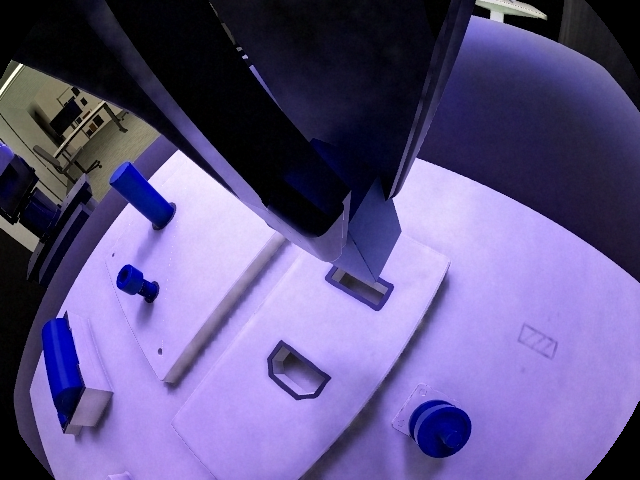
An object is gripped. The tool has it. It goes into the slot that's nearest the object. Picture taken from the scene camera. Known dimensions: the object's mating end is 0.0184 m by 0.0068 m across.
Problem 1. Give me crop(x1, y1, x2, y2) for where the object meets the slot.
crop(230, 160, 440, 370)
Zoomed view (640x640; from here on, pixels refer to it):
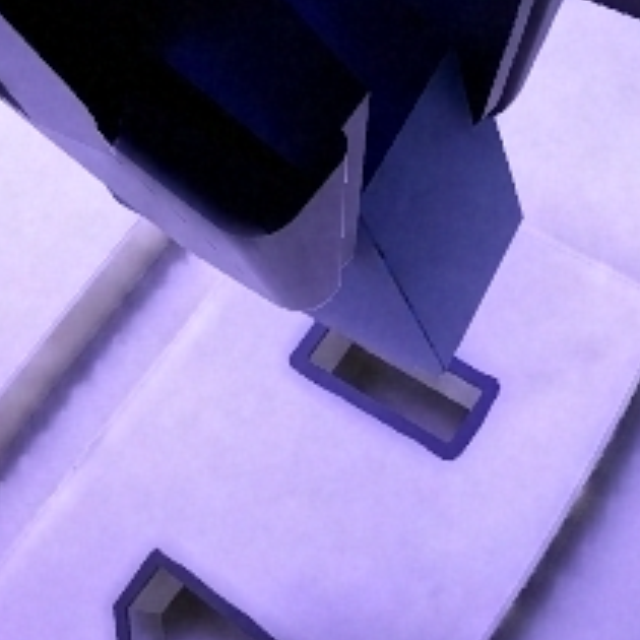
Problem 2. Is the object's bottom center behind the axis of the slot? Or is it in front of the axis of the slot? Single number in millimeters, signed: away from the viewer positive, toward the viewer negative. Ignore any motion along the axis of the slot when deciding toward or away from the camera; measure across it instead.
-4.1
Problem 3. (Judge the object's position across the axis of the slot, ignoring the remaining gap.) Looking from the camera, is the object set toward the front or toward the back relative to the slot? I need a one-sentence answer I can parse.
It is set toward the front.
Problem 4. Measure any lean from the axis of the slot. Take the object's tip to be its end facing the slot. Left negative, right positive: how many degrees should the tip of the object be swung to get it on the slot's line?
6°
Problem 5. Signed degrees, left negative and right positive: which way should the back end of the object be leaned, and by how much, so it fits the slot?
-6°
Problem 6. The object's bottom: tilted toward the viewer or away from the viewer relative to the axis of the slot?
Away
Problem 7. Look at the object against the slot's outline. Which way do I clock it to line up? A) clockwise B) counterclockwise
A
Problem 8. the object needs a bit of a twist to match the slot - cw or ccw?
cw
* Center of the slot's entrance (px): x=393, y=373
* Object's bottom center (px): x=317, y=266
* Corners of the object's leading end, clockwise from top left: x=229, y=169, x=459, y=288, x=413, y=373, x=179, y=245
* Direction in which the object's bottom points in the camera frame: [0.08, 0.35, 0.94]
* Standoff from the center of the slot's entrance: 34.8 mm
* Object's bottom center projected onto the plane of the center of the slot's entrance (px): x=371, y=416
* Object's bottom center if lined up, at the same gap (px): x=353, y=203
